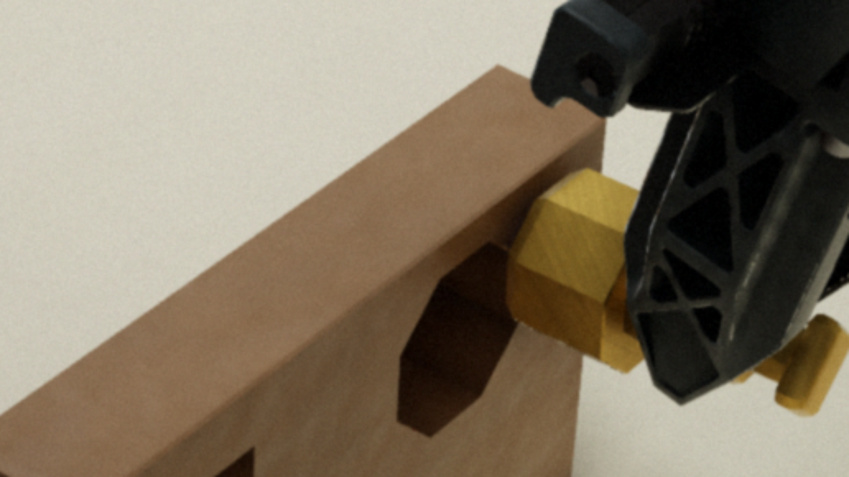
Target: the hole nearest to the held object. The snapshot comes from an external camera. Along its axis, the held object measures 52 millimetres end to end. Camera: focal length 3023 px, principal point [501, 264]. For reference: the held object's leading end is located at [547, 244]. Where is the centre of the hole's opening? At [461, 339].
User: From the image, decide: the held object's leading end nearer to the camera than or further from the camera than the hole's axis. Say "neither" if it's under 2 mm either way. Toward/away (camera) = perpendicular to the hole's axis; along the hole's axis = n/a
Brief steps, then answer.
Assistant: Leading end at [547, 244], hole at [461, 339]
Gap along the axis ≈ 2.2 mm
Pushed straight in, it lands at [536, 238]
Its miss has a component of 22.2 px further from the camera
Scale that way ≈ 2.82 px/mm
Offset = 22.2 / 2.82 = 7.9 mm
Final answer: further
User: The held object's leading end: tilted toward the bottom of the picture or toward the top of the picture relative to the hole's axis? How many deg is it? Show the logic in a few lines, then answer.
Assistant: Leading end at [547, 244]
50 mm back along its center line: [820, 369]
If it were straight, that would be at [819, 377]
The difference has a component of 6.9 px toward the top of the picture
At about 6.71 px/mm, that's 6.9 / 6.71 = 1.0 mm
Its tail end leans asin(1.0 / 50) = 1° that way, so its leading end points toward the bottom of the picture
Final answer: down, 1°
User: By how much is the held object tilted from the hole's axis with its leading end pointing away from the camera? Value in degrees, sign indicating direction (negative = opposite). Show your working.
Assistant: Leading end at [547, 244]
50 mm back along its center line: [820, 369]
If it were straight, that would be at [819, 377]
The difference has a component of 2.7 px nearer to the camera
At about 2.3 px/mm, that's 2.7 / 2.3 = 1.2 mm
Its tail end leans asin(1.2 / 50) = 1° that way, so its leading end points further from the camera
Final answer: 1
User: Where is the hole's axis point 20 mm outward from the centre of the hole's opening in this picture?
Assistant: [566, 393]
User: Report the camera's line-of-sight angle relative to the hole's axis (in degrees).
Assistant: 64°
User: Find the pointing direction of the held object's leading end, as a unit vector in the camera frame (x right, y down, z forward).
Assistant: [-0.80, -0.38, 0.46]
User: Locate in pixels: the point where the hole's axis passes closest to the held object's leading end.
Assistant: [472, 345]
